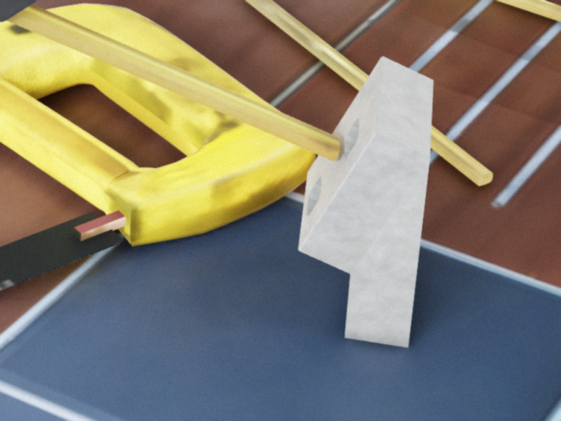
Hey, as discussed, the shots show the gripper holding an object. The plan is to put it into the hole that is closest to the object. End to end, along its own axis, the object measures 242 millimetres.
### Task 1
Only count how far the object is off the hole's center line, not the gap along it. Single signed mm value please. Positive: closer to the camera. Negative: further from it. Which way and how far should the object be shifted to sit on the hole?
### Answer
5.0
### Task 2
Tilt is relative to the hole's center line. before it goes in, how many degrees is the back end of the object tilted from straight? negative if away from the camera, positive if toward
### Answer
+6°
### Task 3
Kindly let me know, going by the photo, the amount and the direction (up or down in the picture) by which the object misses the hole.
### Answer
Down, 5.3 mm
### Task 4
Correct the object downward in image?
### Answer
No
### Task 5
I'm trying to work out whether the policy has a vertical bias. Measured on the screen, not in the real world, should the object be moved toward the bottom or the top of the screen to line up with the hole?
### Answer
Top
